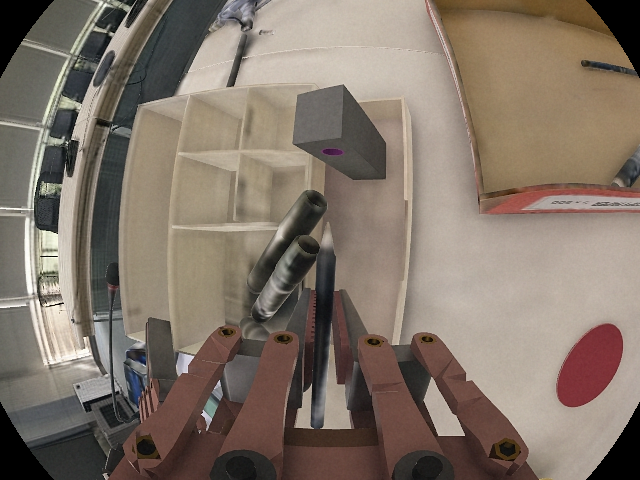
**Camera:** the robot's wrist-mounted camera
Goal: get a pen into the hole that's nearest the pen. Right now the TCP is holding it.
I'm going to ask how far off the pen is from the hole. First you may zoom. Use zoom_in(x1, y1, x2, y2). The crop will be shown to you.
zoom_in(240, 110, 430, 300)
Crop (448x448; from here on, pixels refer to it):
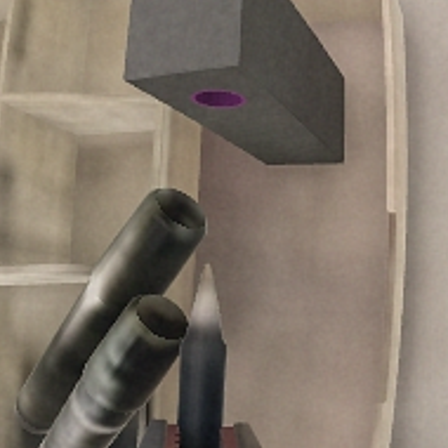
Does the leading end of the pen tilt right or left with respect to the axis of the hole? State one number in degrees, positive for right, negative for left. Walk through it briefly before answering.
Leading end at (207, 263)
30 mm back along its center line: (201, 392)
If it were straight, that would be at (199, 393)
The difference has a component of 2.0 px right
At about 4.31 px/mm, that's 2.0 / 4.31 = 0.5 mm
Its rear end leans asin(0.5 / 30) = 1° that way, so its leading end points left
Answer: -1
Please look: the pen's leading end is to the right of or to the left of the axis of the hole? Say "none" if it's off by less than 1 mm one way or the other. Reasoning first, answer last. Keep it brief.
Leading end at (207, 263), hole at (218, 99)
Gap along the axis ≈ 40.2 mm
Pushed straight in, it lands at (217, 95)
Its miss has a component of 0.9 px left
Scale that way ≈ 4.19 px/mm
Offset = 0.9 / 4.19 = 0.2 mm
Answer: none
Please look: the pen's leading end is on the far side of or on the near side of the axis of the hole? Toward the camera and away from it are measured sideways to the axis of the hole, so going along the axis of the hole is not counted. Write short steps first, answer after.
Leading end at (207, 263), hole at (218, 99)
Gap along the axis ≈ 40.2 mm
Pushed straight in, it lands at (217, 95)
Its miss has a component of 3.8 px to the near side
Scale that way ≈ 1.33 px/mm
Offset = 3.8 / 1.33 = 2.9 mm
Answer: near side
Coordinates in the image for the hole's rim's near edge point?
(218, 91)
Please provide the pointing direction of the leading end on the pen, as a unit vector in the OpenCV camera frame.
[0.05, -1.00, -0.06]
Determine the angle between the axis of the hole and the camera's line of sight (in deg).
71°
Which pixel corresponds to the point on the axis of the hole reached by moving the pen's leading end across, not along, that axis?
(208, 264)
